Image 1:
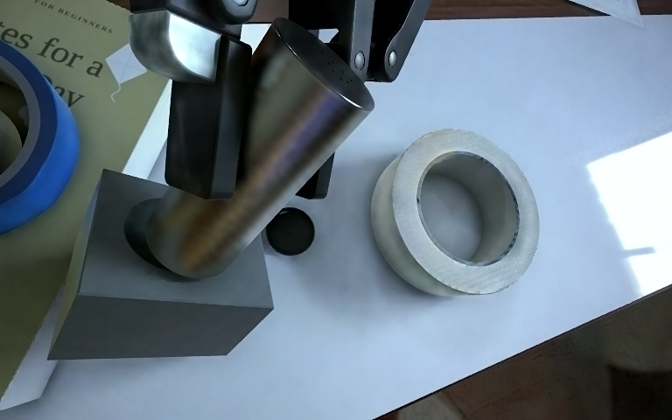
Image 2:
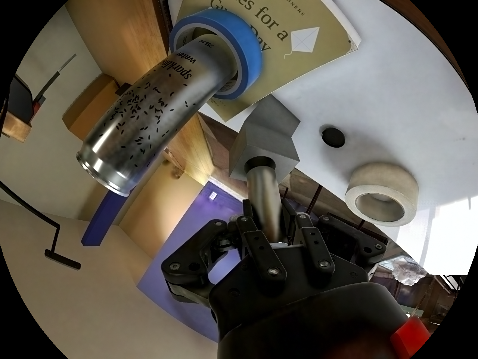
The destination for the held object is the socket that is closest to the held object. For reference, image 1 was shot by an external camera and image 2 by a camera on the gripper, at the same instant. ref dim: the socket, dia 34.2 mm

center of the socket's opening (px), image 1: (176, 232)
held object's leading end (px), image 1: (192, 239)
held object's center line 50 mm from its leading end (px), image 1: (268, 141)
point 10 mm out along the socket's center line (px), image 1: (187, 215)
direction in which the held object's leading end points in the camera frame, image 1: [-0.64, 0.60, 0.48]
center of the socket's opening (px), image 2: (259, 167)
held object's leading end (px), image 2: (261, 175)
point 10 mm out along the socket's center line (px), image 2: (260, 174)
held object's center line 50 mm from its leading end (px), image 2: (266, 218)
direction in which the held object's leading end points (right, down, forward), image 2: [-0.04, -0.81, 0.58]
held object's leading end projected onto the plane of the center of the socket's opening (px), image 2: (260, 171)
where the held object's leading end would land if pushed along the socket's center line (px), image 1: (187, 247)
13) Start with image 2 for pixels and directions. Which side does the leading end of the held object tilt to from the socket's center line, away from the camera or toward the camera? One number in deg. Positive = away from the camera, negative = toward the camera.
-3
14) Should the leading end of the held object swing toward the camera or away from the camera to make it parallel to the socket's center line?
away
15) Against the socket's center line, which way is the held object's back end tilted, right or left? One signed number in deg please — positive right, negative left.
1
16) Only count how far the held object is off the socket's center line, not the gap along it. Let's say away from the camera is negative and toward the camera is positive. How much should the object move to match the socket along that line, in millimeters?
+7.2 mm
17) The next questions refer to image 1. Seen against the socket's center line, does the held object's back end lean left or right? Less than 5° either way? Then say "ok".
ok
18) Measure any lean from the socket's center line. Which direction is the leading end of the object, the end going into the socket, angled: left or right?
left
